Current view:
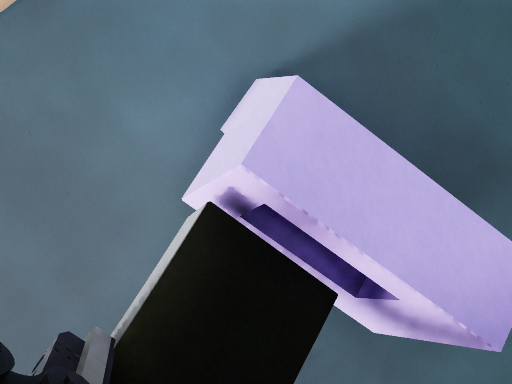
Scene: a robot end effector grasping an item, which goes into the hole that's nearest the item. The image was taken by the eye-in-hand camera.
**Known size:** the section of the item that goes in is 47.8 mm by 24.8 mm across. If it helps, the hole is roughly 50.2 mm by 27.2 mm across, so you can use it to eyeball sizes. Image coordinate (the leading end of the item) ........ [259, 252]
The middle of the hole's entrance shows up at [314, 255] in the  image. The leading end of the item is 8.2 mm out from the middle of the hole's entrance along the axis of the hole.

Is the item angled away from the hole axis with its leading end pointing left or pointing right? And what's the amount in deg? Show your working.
Leading end at [259, 252]
30 mm back along its center line: [207, 338]
If it were straight, that would be at [207, 339]
The difference has a component of 0.3 px right
At about 3.49 px/mm, that's 0.3 / 3.49 = 0.1 mm
Its back end leans asin(0.1 / 30) = 0° that way
Answer: 0°

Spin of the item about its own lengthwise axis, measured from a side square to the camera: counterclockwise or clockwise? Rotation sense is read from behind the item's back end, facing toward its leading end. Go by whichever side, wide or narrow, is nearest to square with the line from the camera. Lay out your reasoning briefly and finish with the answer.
Across its leading end, its midline runs from [196, 206] to [319, 295]
Square to the camera, that would run from [192, 211] to [327, 293]
So it's rolled about 17° clockwise
Answer: Clockwise

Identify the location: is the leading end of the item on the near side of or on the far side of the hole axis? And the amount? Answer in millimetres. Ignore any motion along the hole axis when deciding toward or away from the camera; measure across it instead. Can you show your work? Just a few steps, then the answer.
Leading end at [259, 252], hole at [314, 255]
Gap along the axis ≈ 8.2 mm
Pushed straight in, it lands at [273, 229]
Its miss has a component of 0.9 px to the near side
Scale that way ≈ 0.85 px/mm
Offset = 0.9 / 0.85 = 1.1 mm
Answer: 1.1 mm to the near side

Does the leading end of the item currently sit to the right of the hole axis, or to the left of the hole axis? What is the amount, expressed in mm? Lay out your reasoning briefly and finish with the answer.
Leading end at [259, 252], hole at [314, 255]
Gap along the axis ≈ 8.2 mm
Pushed straight in, it lands at [273, 229]
Its miss has a component of 48.7 px left
Scale that way ≈ 3.28 px/mm
Offset = 48.7 / 3.28 = 14.8 mm
Answer: 14.8 mm left

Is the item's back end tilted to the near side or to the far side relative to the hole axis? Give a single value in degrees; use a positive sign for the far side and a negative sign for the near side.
-4

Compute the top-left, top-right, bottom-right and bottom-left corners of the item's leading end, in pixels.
[185, 212], [209, 199], [339, 294], [301, 296]

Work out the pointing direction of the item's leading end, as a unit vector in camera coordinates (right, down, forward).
[0.50, -0.79, 0.36]
